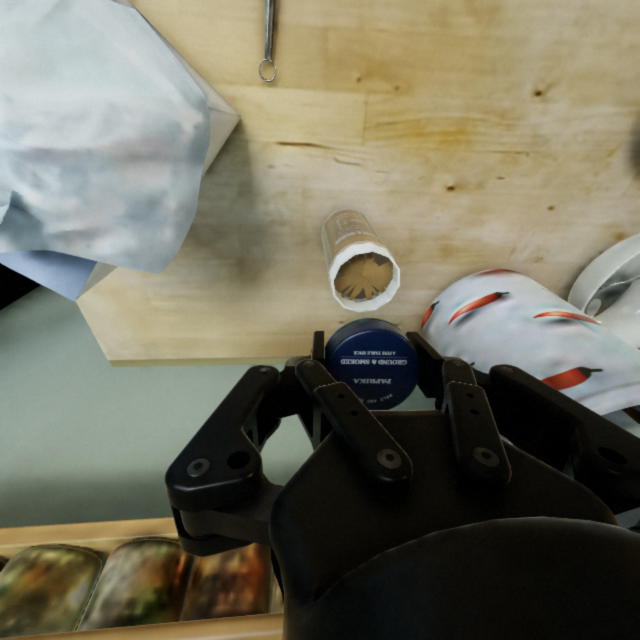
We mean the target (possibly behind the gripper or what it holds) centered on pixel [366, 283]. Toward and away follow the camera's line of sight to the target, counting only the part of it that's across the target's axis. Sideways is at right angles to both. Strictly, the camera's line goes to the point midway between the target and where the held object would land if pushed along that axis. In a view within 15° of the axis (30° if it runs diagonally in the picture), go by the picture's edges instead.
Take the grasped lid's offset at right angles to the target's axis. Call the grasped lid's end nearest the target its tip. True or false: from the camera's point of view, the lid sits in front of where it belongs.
False

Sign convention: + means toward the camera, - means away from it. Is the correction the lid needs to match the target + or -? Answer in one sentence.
The correction is +.

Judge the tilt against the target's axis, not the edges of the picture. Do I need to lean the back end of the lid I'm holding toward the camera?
No.

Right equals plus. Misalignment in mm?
-15.2 mm
